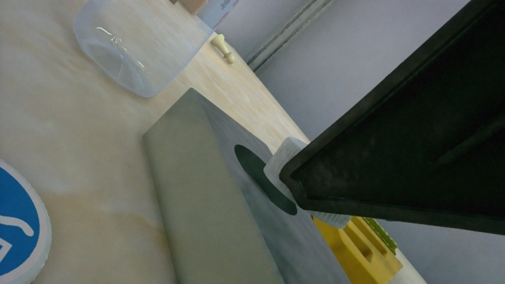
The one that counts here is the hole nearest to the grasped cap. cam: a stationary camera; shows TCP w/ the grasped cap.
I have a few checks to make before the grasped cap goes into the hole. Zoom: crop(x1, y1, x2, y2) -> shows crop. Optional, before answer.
crop(180, 84, 380, 284)
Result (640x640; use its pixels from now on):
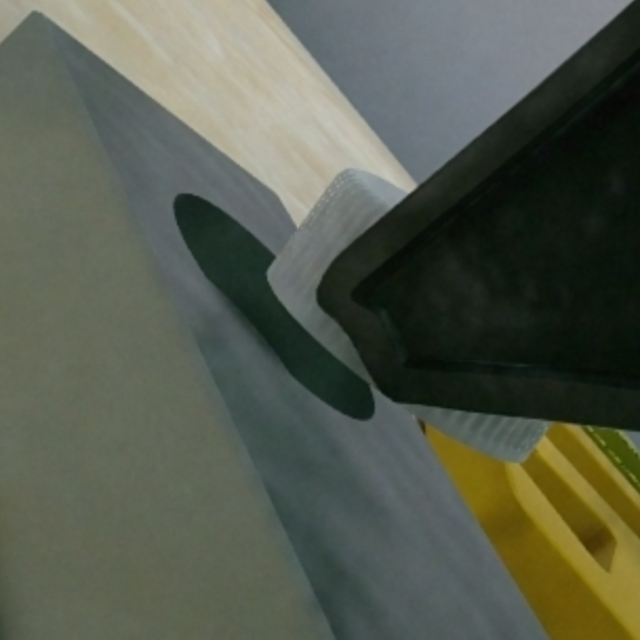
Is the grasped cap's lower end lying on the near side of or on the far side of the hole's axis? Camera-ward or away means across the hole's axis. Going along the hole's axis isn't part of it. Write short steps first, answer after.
Leading end at [396, 359], hole at [276, 302]
Gap along the axis ≈ 7.5 mm
Pushed straight in, it lands at [339, 406]
Its miss has a component of 18.9 px to the near side
Scale that way ≈ 2.41 px/mm
Offset = 18.9 / 2.41 = 7.8 mm
So: Near side
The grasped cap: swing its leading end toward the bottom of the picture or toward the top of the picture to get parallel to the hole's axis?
Up
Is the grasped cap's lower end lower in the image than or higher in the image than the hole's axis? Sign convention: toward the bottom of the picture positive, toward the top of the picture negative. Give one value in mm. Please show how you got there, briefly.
Leading end at [396, 359], hole at [276, 302]
Gap along the axis ≈ 7.5 mm
Pushed straight in, it lands at [339, 406]
Its miss has a component of 120.2 px toward the bottom of the picture
Scale that way ≈ 9.8 px/mm
Offset = 120.2 / 9.8 = 12.3 mm
So: 12.3
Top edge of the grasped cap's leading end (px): [271, 266]
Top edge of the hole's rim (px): [182, 193]
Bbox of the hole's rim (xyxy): [173, 193, 374, 419]
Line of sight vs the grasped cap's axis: 78°
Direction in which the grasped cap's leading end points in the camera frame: [-0.55, 0.82, 0.17]
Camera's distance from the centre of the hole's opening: 13.4 cm
